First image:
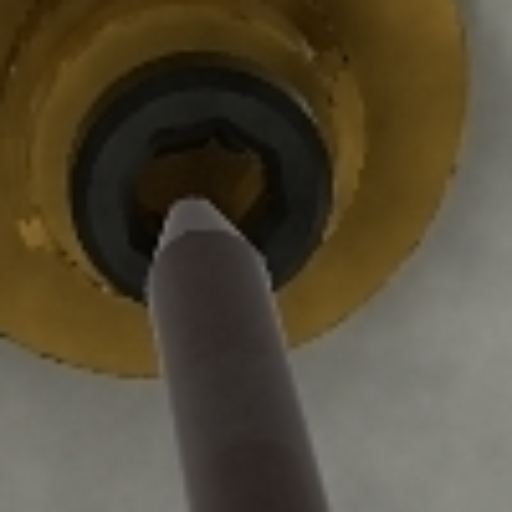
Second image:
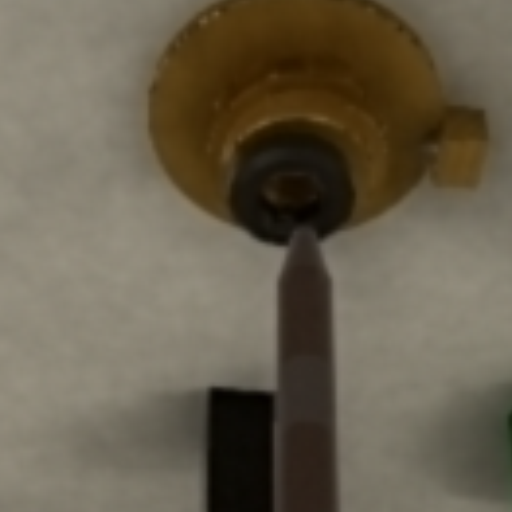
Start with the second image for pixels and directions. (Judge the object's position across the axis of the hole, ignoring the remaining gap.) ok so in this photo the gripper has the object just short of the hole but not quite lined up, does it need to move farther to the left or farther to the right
farther to the left
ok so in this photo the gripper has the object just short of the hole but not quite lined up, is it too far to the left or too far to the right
too far to the right
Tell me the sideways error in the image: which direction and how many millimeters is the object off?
Right, 1.5 mm
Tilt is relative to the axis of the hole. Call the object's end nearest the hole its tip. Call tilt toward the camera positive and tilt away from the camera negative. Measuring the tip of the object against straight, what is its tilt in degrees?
-2°
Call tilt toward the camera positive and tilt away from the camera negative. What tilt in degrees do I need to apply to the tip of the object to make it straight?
+2°
